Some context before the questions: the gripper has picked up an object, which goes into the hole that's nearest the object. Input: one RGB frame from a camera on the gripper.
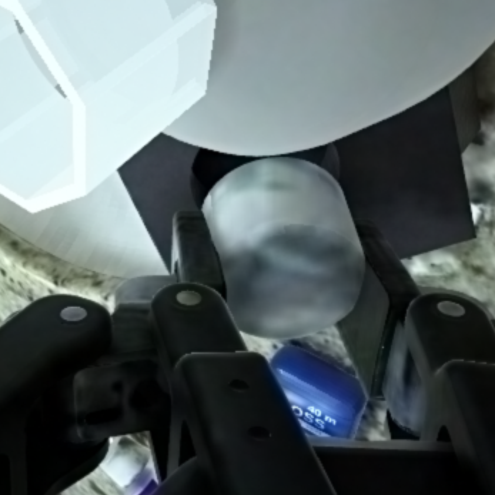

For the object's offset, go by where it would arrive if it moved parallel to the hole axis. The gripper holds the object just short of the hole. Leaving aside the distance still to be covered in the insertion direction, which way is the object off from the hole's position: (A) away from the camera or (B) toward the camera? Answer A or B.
A
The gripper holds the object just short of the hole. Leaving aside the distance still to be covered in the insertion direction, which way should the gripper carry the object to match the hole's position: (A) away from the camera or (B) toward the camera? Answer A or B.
B
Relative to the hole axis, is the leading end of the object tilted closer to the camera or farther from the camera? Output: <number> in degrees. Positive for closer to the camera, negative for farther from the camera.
1
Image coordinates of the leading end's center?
(272, 217)
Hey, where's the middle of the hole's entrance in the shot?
(264, 177)
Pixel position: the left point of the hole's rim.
(191, 194)
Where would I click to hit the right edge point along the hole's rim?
(339, 160)
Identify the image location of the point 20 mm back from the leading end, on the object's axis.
(285, 281)
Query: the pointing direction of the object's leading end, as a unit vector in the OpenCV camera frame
[0.02, -0.64, 0.77]
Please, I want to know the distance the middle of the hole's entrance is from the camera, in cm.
17.8 cm
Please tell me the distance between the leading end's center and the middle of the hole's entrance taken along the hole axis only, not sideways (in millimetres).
12 mm
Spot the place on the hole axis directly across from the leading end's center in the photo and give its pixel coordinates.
(271, 210)
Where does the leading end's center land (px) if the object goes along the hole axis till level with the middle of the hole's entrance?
(265, 184)
